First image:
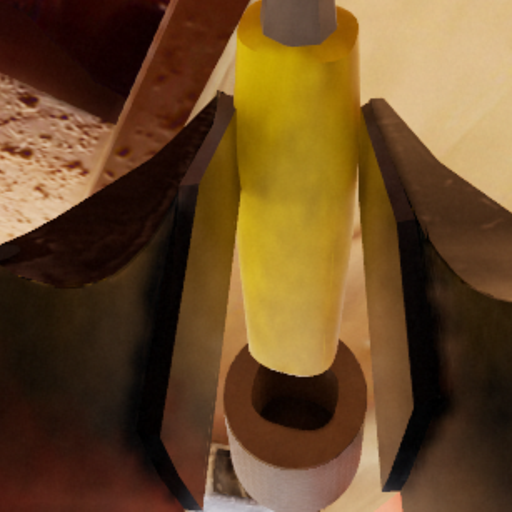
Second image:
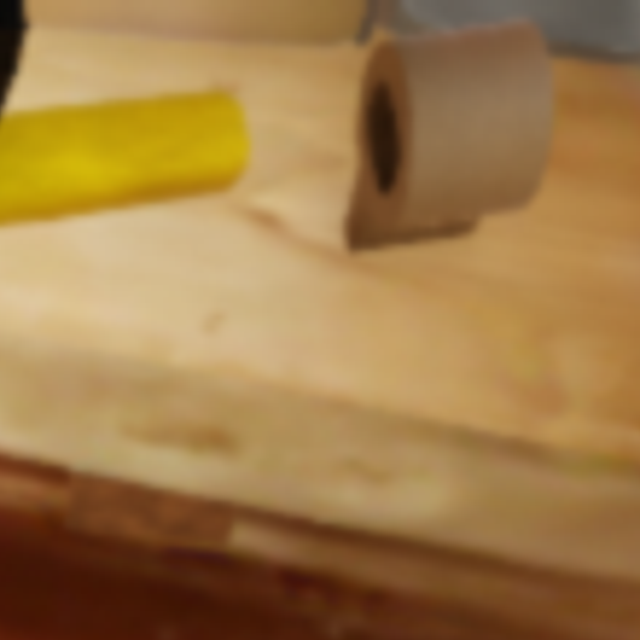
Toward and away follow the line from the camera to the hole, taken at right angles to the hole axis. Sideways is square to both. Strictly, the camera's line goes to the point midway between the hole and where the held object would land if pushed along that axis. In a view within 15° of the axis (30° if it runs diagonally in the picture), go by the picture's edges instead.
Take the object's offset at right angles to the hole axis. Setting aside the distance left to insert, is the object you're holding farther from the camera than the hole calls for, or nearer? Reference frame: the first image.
Nearer
